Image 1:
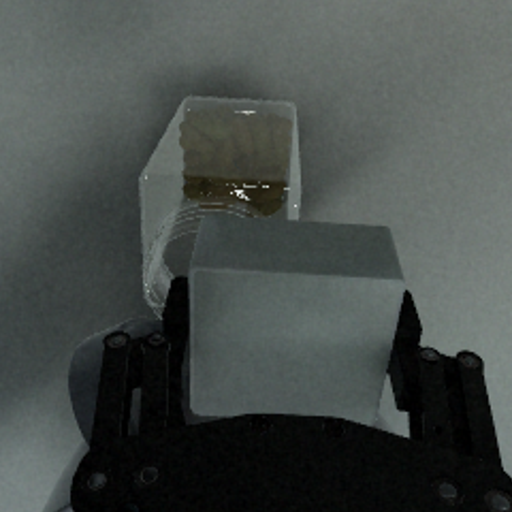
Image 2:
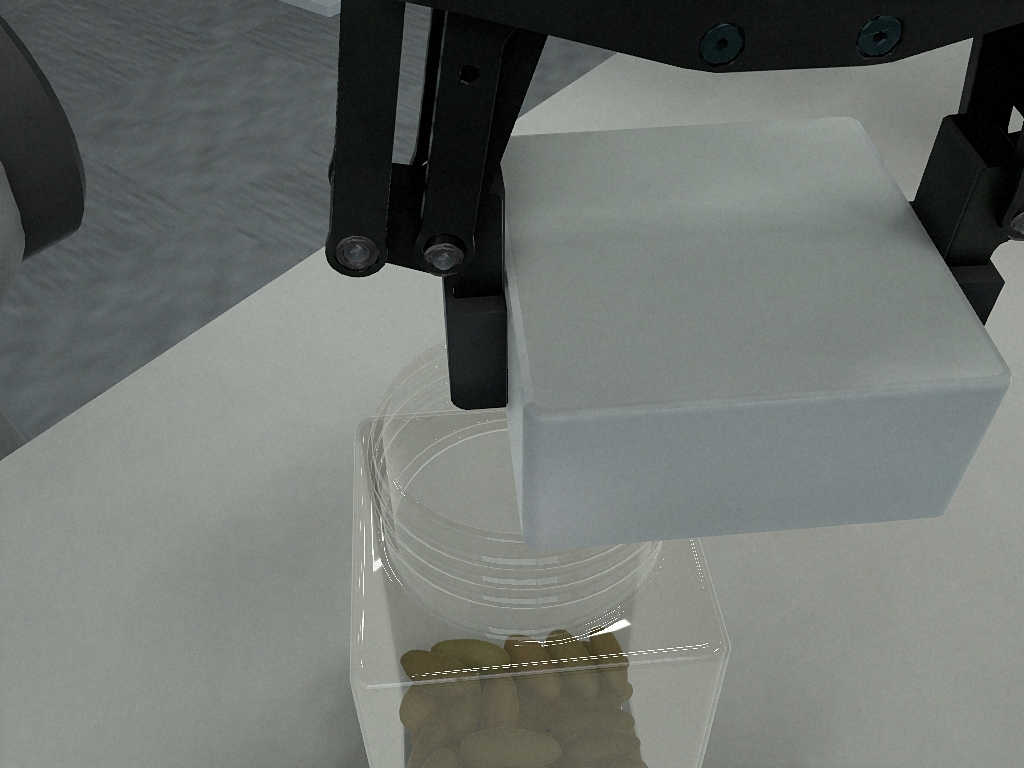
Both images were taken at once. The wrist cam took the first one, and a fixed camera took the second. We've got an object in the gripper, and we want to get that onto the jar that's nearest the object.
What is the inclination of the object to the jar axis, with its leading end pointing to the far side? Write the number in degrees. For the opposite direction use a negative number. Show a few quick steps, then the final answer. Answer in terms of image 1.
If it were straight, the object would be seen about 36° from end-on
It's seen about 40° from end-on
Its tail end leans 40 - 36 = 4° to the far side, so its leading end points to the near side
So: -4
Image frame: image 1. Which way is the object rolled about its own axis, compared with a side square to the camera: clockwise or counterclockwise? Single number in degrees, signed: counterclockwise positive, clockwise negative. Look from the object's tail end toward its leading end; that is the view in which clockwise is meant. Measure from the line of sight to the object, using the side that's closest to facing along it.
-4
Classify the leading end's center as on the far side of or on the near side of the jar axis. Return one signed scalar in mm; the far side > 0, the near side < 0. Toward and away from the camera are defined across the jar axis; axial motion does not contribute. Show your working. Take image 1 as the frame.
Image 1: leading end at x=289, y=294, jar at x=211, y=286
Image 2: leading end at x=693, y=378, jar at x=523, y=420
Let g be the gap along the axis, d the offset away from image 1's camera, and s the offset to the right in image 1
s ≈ 25.8 mm
In image 1 it looks -2.0 mm out along the axis: 0.58 g + 0.81 d - 0.09 s = -2.0
In image 2 it looks 6.2 mm out along the axis: 0.71 g - 0.7 d + 0.05 s = 6.2
Solving: g = 4.3 mm, d = -2.7 mm
So: -2.7
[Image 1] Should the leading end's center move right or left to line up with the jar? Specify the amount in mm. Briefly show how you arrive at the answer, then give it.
Leading end at x=289, y=294, jar at x=211, y=286
Gap along the axis ≈ 4.4 mm
Pushed straight on, it lands at x=289, y=287
Its miss has a component of 78.2 px right
Scale that way ≈ 3.04 px/mm
Offset = 78.2 / 3.04 = 25.7 mm
So: 25.7 mm left
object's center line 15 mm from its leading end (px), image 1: x=289, y=327
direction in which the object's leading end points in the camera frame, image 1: [0.03, -0.49, 0.87]
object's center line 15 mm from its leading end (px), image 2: x=707, y=303
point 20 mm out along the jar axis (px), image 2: x=522, y=316
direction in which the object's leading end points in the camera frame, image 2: [0.00, 0.69, 0.72]
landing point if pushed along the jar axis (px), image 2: x=690, y=399
